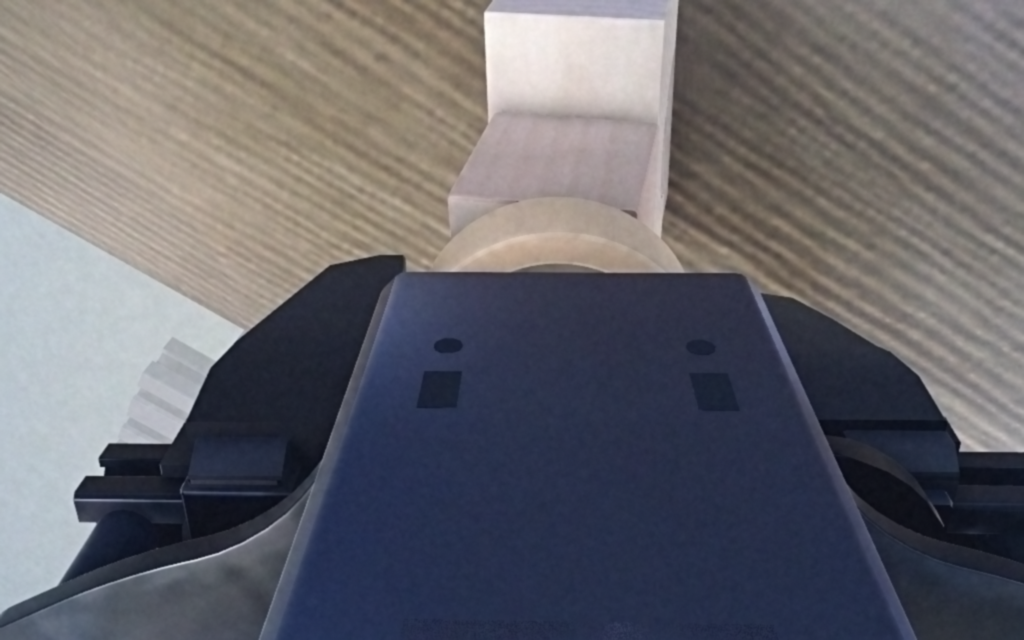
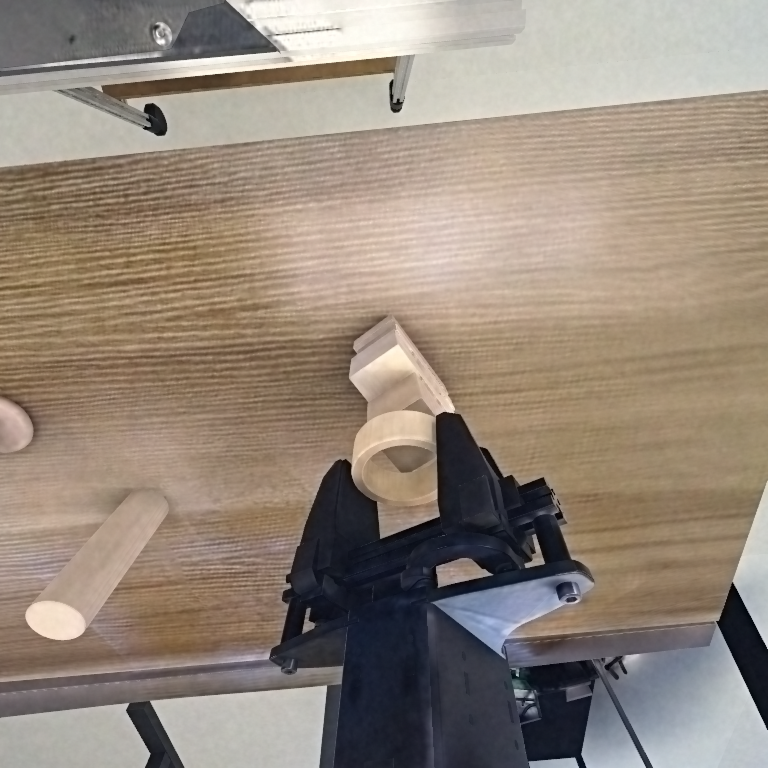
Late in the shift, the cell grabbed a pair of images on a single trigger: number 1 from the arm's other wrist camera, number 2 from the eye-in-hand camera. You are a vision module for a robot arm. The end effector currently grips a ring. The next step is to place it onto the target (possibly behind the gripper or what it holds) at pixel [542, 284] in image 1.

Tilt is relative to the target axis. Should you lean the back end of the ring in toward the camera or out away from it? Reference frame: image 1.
away
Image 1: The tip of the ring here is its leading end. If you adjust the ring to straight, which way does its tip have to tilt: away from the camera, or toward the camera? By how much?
Toward the camera, 14 degrees
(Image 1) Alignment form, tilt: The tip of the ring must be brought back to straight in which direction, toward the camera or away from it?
The tip must be brought back 14° toward the camera.
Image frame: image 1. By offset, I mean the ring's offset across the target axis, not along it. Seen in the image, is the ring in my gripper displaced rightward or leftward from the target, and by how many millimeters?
Rightward, 4 mm
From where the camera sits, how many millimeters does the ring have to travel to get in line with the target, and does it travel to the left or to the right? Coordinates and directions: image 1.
4 mm, to the left
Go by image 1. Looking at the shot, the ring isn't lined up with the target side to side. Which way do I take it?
Left
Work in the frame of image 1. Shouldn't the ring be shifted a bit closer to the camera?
Yes
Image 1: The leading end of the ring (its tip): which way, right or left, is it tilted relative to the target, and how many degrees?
Left, 8°
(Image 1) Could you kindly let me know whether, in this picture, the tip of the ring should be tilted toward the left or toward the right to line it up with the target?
The tip should be tilted toward the right.
